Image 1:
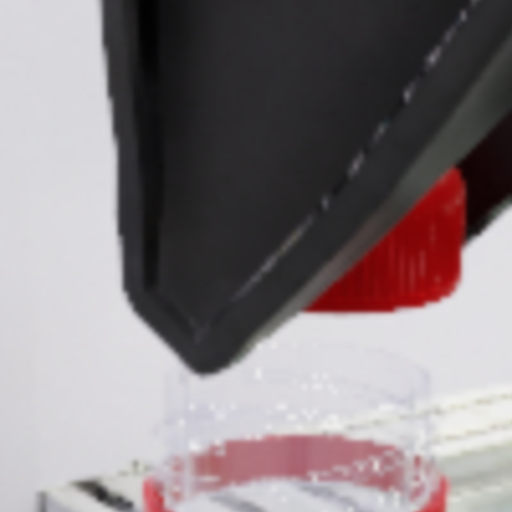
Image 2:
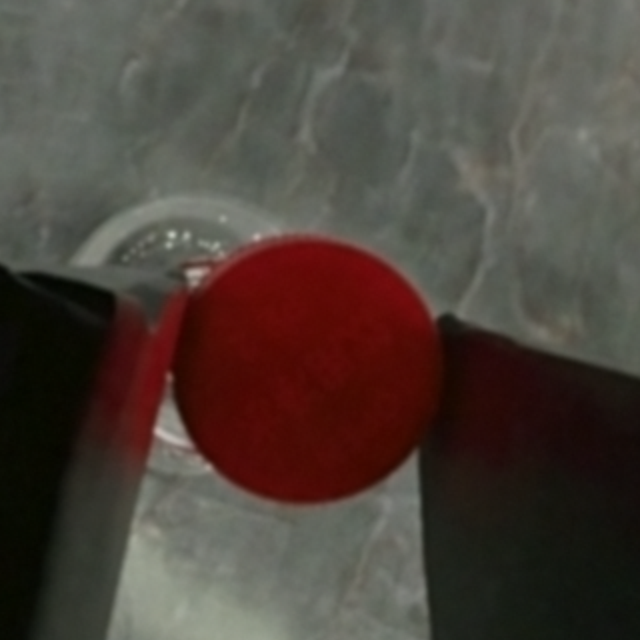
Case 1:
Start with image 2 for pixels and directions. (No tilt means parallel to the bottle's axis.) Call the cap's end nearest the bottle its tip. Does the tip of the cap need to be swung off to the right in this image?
No.

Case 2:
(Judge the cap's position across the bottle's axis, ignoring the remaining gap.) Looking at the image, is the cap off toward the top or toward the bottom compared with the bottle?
It's off toward the top of the image.

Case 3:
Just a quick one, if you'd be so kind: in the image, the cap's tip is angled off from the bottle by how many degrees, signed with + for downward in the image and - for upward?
-3°

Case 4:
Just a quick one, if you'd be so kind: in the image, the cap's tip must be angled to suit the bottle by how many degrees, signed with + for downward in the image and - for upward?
+3°

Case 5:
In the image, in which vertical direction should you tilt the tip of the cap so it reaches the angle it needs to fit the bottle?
Down

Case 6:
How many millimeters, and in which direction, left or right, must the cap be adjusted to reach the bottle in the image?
8.3 mm, left
